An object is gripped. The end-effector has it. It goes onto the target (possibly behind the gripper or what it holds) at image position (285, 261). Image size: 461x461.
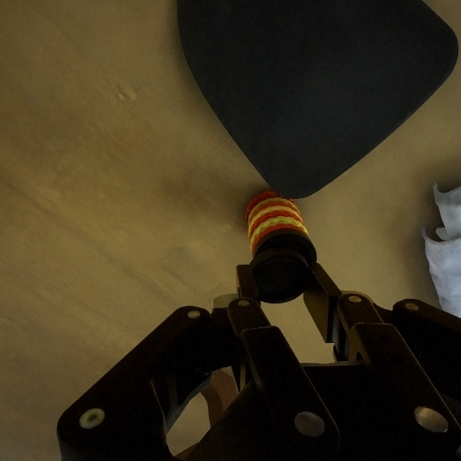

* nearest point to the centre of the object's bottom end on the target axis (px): [286, 264]

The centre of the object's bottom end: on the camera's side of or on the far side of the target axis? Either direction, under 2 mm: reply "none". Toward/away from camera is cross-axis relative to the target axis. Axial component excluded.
far side

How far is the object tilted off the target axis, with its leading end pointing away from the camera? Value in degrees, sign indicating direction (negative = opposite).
-3.0
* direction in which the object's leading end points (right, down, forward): [-0.06, -0.53, 0.85]
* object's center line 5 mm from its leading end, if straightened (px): [278, 278]
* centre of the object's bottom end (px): [276, 272]

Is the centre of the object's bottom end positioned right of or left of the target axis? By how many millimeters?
left, 5.7 mm
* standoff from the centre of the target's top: 2.2 mm
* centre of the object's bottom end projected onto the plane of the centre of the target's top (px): [276, 269]
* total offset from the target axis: 6.5 mm
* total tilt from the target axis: 3.0 degrees
